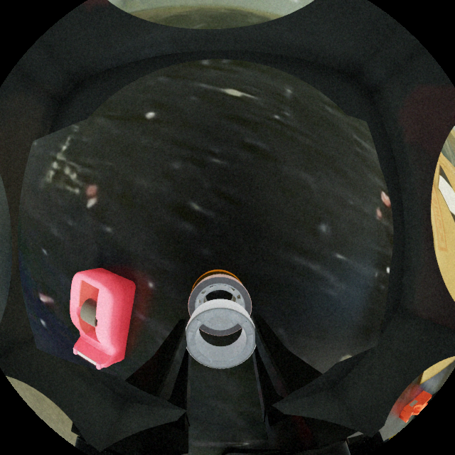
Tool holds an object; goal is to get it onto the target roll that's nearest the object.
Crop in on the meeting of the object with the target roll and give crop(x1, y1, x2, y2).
crop(170, 260, 300, 390)
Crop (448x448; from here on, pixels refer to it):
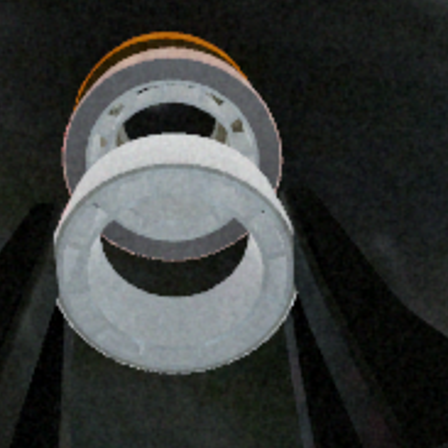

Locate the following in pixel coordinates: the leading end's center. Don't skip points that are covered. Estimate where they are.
[174, 234]

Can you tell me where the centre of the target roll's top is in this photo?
[172, 163]

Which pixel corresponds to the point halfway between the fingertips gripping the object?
[173, 219]

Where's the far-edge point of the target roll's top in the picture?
[172, 262]

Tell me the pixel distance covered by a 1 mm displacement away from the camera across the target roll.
4.7

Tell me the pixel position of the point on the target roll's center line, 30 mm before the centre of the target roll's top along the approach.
[171, 214]

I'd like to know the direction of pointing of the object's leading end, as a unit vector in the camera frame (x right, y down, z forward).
[-0.04, 0.16, 0.99]

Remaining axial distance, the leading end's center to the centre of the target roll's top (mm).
20 mm

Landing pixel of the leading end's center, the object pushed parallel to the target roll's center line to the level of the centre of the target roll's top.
[174, 196]

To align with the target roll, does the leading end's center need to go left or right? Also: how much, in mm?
0 mm

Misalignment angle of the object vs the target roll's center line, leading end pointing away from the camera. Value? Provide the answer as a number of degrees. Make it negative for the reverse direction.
-0.1

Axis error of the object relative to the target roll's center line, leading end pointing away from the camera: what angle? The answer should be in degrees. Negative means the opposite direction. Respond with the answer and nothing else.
-0.1

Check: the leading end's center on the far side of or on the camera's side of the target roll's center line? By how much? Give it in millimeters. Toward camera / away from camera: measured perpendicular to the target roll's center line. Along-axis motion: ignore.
7 mm to the far side

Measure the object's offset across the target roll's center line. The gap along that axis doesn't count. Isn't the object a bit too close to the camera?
No

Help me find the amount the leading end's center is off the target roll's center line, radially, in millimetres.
7
